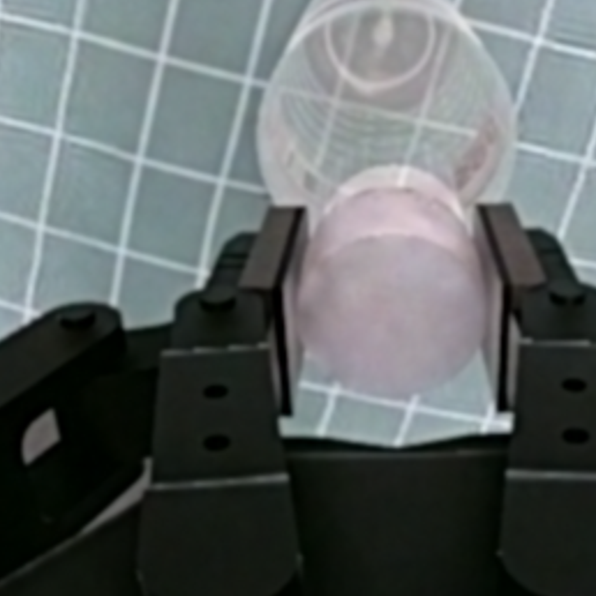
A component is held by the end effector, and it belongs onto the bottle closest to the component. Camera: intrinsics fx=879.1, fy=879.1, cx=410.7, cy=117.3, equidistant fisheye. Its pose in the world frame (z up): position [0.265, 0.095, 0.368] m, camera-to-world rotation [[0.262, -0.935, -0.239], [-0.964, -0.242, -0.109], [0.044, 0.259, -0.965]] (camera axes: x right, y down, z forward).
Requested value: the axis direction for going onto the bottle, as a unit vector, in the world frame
[0.00, 0.00, -1.00]

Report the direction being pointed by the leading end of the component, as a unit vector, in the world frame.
[0.01, -0.01, -1.00]

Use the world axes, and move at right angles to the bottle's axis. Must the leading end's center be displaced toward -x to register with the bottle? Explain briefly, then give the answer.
Move to the right ≈ 0.8 mm, along [0.31, -0.95, 0.00]
Move away from the viewer ≈ -4.9 mm, along [-0.95, -0.31, 0.00]
x: 0.8 × 0.31 + -4.9 × -0.95 = 4.9 mm
Final answer: no

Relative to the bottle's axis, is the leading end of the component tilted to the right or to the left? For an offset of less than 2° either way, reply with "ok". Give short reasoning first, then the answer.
Leading end at (391,265)
20 mm back along its center line: (392,318)
If it were straight, that would be at (393,318)
The difference has a component of 1.8 px to the left
At about 6.29 px/mm, that's 1.8 / 6.29 = 0.3 mm
Its tail end leans asin(0.3 / 20) = 1° that way, so its leading end points to the right
Final answer: ok

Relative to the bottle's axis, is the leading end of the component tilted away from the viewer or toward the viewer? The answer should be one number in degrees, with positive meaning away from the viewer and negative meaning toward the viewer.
0

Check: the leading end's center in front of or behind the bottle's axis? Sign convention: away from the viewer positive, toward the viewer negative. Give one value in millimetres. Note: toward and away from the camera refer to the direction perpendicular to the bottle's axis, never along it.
4.9

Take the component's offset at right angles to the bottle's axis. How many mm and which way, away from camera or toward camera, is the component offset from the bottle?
4.9 mm away from the camera.

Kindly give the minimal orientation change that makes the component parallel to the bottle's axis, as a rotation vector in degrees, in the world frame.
[1, 0, 0]
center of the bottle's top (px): (393,232)
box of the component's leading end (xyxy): [306, 185, 476, 339]
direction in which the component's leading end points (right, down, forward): [-0.03, -0.26, 0.96]
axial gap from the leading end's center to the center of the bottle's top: 3.7 mm
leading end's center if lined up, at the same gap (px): (393,240)
